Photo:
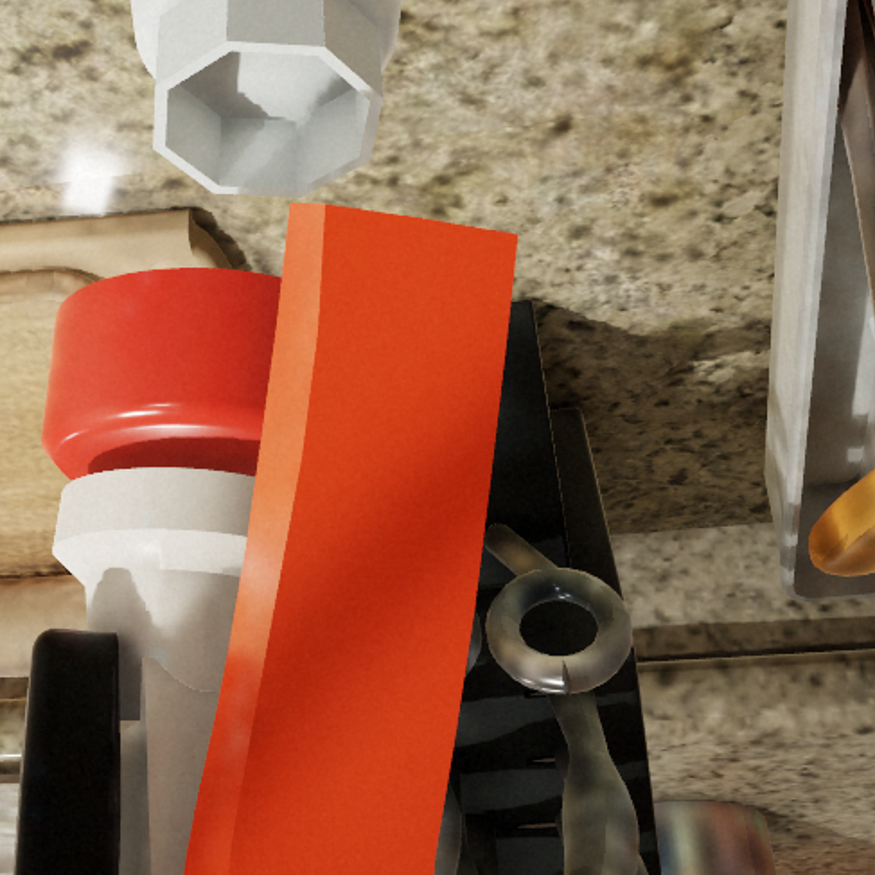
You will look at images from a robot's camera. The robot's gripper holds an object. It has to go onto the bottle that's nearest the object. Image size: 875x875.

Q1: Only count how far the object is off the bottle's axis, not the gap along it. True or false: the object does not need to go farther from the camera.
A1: True
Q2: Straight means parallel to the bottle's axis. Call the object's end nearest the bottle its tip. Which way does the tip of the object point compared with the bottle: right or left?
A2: Right
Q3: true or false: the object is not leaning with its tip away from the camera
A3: true
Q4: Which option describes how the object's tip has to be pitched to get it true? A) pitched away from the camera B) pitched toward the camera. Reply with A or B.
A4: A
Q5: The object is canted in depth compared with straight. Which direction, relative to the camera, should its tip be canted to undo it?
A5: Away from the camera
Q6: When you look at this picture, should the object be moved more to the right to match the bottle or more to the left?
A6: right
